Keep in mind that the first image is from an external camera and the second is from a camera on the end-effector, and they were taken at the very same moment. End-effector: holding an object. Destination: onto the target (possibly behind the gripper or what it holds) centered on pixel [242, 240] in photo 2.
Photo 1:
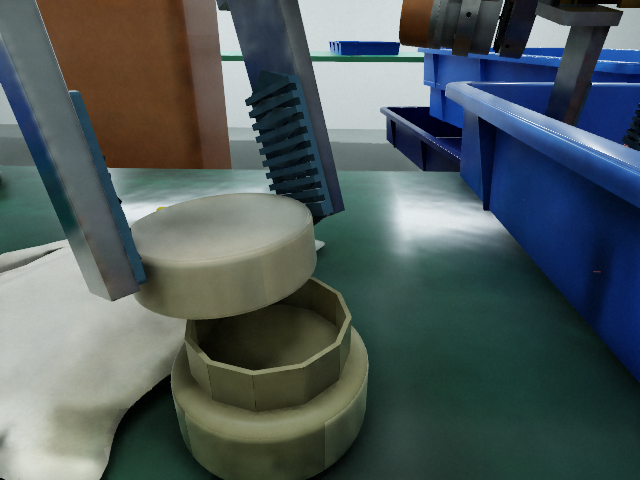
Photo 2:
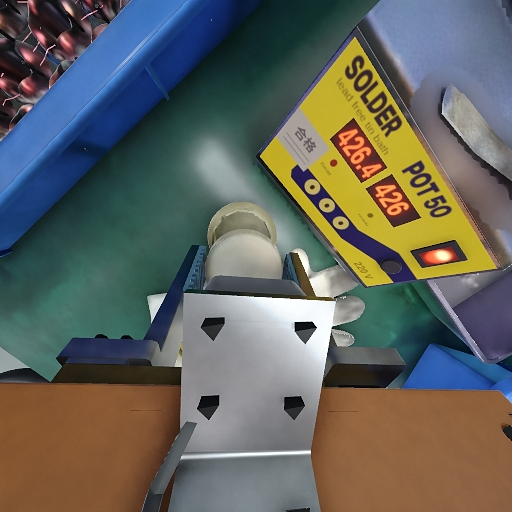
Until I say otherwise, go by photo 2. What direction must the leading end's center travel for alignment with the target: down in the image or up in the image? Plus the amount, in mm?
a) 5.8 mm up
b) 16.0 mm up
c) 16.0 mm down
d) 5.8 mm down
b
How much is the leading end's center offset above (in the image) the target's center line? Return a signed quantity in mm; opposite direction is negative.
-16.0
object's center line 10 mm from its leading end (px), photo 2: (244, 269)
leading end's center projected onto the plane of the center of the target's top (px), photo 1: (230, 293)
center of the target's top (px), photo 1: (269, 313)
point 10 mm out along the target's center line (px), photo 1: (267, 283)
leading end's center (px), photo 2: (244, 264)
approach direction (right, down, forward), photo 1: [-0.01, 0.89, 0.45]
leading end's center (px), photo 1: (228, 269)
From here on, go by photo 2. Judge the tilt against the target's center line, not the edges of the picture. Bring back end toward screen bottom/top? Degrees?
Toward screen top, 4.6°
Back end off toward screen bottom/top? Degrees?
Toward screen bottom, 4.6°
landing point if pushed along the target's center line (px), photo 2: (244, 261)
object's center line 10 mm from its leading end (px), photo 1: (222, 238)
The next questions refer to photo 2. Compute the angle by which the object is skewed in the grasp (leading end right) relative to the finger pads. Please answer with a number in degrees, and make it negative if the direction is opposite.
-0.5
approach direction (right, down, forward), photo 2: [-0.06, -0.23, 0.97]
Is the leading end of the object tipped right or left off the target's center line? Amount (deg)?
0.9 degrees left
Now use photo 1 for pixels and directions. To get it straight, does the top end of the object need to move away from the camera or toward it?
Toward
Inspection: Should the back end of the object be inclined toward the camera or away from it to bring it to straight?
The back end should be inclined 3.1° toward the camera.
